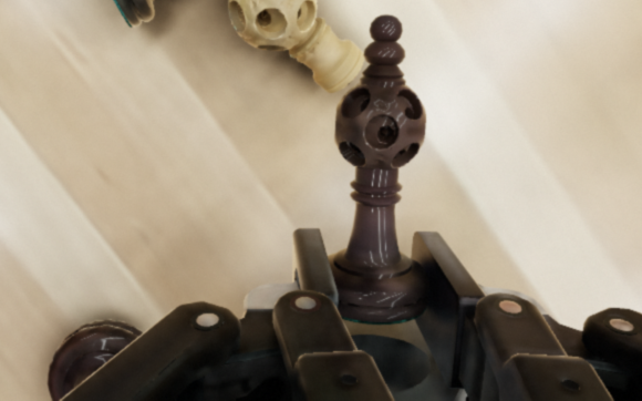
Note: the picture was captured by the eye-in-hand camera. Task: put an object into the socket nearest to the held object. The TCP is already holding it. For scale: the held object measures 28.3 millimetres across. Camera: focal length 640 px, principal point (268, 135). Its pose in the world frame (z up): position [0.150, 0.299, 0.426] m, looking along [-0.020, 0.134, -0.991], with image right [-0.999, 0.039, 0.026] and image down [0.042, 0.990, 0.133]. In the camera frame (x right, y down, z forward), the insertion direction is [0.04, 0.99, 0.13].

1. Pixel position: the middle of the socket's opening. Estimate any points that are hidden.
(367, 361)

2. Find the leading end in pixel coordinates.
(370, 300)

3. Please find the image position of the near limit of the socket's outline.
(368, 394)

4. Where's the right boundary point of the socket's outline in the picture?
(431, 363)

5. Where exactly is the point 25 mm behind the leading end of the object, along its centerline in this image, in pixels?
(374, 201)

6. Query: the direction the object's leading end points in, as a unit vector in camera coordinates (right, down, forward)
[-0.01, 0.99, 0.17]

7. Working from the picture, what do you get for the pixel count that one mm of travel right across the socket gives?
4.2

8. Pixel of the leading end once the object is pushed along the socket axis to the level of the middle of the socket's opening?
(371, 350)

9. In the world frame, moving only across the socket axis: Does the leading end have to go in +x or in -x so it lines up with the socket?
+x

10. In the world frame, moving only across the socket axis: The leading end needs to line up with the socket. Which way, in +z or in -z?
+z

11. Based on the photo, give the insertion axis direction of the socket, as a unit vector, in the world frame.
[0.00, 1.00, 0.00]

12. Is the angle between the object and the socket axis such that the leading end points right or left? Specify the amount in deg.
left, 3°

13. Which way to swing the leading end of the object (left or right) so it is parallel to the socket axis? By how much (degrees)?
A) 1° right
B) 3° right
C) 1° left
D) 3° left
B

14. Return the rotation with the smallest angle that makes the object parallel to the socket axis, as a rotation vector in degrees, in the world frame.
[2, 0, 3]

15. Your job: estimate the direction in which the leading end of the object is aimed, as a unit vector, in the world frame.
[0.05, 1.00, -0.03]

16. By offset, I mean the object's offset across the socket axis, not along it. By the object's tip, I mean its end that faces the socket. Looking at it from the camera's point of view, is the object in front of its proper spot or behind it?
behind

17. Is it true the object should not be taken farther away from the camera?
Yes

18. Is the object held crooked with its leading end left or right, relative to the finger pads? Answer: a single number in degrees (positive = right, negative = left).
+1
